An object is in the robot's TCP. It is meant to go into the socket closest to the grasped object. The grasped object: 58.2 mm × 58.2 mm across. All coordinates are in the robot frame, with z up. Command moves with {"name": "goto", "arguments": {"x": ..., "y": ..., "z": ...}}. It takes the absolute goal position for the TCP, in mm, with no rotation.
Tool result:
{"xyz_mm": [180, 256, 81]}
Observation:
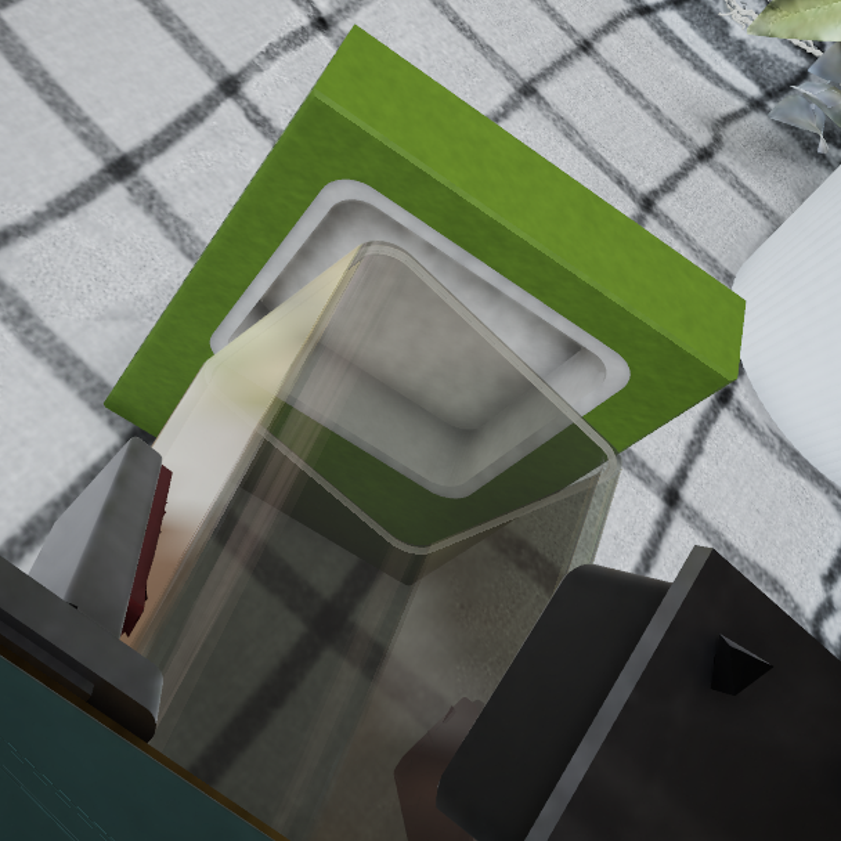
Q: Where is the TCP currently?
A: [180, 256, 81]
